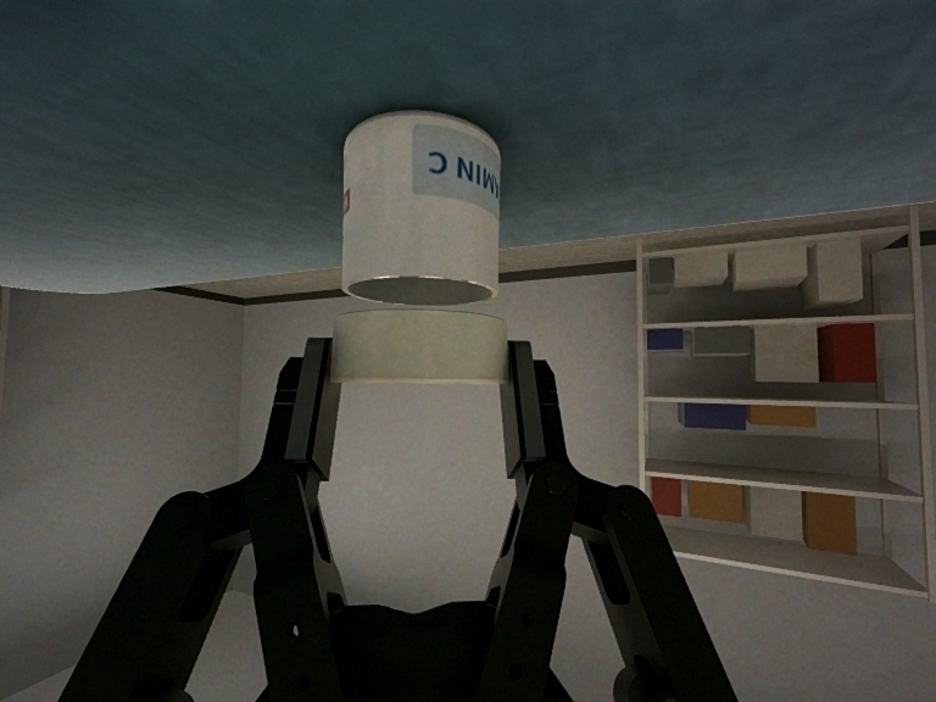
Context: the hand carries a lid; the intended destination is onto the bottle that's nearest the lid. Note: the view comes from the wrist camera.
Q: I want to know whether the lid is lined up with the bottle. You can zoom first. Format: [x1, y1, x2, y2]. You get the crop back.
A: [260, 170, 520, 430]
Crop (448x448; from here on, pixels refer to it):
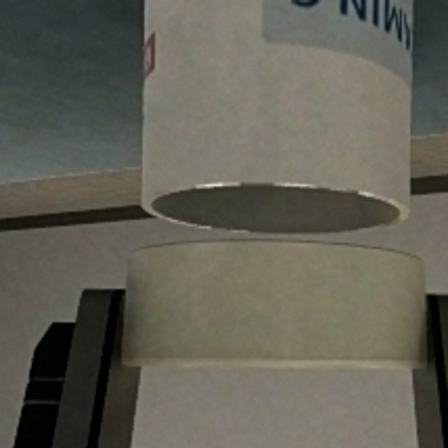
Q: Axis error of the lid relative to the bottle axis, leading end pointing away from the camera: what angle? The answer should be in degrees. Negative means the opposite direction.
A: 0
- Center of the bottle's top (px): (277, 213)
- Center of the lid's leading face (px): (279, 262)
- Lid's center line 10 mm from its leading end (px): (278, 316)
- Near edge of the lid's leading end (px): (280, 239)
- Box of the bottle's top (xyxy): [141, 182, 409, 234]
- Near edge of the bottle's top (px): (278, 182)
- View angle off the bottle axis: 79°
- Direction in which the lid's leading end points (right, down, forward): [0.01, -1.00, 0.06]
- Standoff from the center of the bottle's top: 9 mm
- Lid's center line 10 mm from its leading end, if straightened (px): (278, 316)
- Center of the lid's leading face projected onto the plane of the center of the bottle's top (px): (280, 212)
